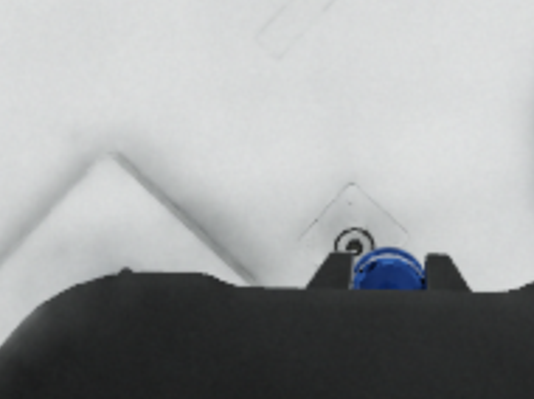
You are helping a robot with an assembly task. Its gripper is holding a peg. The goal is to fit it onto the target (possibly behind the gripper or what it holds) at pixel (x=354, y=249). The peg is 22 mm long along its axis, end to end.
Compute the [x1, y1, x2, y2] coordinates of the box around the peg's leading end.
[349, 246, 427, 327]
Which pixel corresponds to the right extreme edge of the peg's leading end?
(427, 285)
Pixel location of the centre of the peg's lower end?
(388, 286)
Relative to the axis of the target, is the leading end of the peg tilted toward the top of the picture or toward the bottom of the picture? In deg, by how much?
Hard to tell from this view: probably between 23° up and 12° down. I'd look again from closer, or from another side.
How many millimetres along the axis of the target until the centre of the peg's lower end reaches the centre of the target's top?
Unclear when looking along the axis: probably 7 to 28 mm. A look from the side would help.
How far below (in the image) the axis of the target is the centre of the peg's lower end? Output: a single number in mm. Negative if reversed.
4.7
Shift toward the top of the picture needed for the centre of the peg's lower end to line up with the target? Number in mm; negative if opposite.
4.7
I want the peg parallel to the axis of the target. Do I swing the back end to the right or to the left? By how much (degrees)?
Hard to tell from this view: probably between 7° left and 29° right. I'd look again from closer, or from another side.
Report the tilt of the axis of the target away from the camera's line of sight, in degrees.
7°
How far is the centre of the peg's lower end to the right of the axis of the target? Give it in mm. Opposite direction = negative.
5.9
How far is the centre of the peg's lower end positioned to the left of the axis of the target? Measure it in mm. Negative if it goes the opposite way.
-5.9
